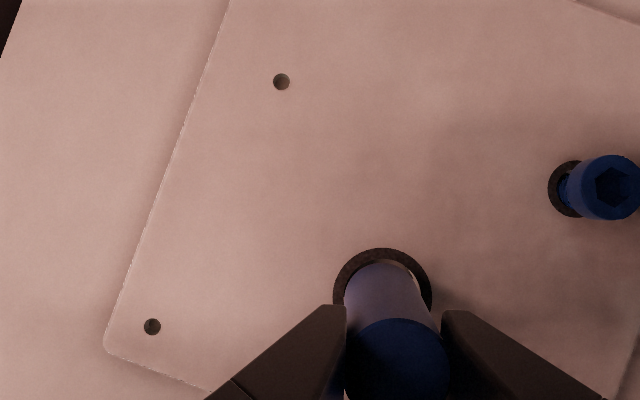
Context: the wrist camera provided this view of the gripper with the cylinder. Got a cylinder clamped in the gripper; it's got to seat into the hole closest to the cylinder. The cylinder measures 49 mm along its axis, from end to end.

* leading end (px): [381, 298]
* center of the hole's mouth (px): [382, 297]
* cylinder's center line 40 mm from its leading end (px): [394, 354]
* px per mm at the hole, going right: 4.5
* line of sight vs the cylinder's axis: 13°
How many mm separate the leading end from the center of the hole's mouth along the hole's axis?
Unclear when looking along the axis: roughly 0 to 15 mm. A side view would settle it.
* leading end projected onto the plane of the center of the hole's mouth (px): [380, 297]
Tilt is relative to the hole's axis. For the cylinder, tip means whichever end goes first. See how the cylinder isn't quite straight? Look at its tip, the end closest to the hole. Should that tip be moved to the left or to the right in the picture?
Left
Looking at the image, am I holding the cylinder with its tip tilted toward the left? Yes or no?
No
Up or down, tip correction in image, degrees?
Down 5°
